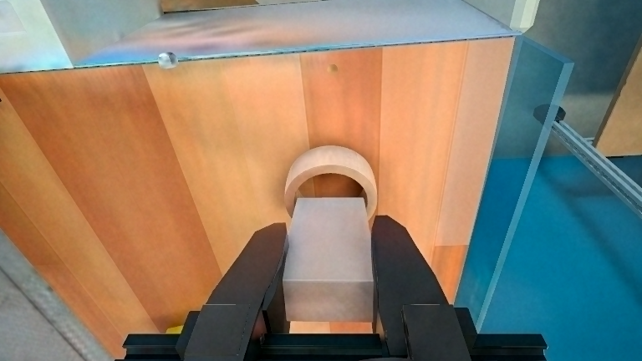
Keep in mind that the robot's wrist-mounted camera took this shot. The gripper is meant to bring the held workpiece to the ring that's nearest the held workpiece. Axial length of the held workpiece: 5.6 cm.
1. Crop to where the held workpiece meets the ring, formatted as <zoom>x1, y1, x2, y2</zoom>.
<zoom>180, 31, 510, 361</zoom>
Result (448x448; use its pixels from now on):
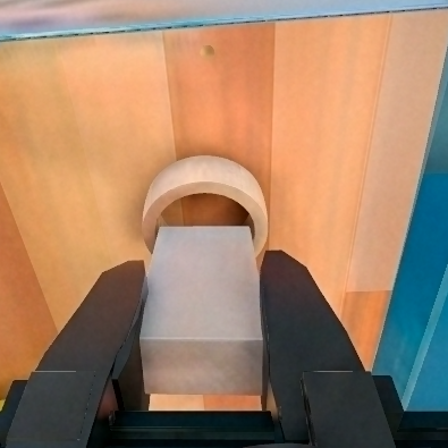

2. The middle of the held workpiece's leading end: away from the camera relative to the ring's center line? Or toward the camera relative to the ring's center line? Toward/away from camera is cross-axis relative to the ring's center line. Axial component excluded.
Away

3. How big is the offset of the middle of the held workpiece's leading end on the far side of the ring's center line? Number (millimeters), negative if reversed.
10.6

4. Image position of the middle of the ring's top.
(204, 234)

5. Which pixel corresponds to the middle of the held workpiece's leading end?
(204, 267)

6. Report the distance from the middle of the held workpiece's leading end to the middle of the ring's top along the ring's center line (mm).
4.3 mm

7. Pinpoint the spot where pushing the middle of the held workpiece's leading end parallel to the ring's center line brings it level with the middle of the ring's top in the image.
(204, 258)

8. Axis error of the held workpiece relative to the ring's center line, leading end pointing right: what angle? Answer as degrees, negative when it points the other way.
0.9

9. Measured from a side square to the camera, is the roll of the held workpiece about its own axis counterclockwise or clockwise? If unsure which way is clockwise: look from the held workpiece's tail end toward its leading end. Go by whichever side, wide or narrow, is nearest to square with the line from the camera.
Counterclockwise

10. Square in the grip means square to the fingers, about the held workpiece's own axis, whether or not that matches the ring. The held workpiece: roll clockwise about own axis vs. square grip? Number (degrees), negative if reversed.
1.4

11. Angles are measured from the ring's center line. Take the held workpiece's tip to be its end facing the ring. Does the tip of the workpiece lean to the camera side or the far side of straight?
It leans to the far side, by 15.6°.

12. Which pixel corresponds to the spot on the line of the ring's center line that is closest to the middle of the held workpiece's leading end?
(204, 243)

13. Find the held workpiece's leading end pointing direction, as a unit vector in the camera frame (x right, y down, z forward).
[0.04, -0.36, 0.93]
